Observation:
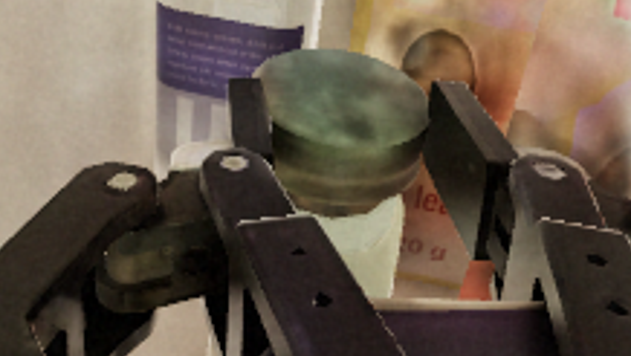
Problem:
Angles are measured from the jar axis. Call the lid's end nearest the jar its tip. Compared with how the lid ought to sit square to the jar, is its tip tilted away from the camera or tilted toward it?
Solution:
Toward it

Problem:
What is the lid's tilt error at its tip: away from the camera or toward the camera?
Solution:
The tip is off by 8° toward the camera.

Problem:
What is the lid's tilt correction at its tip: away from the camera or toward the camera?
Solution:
The tip needs 8° away from the camera.

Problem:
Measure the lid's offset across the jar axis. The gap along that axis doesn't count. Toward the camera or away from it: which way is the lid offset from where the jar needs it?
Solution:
Toward

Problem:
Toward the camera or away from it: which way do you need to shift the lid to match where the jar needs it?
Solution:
Away
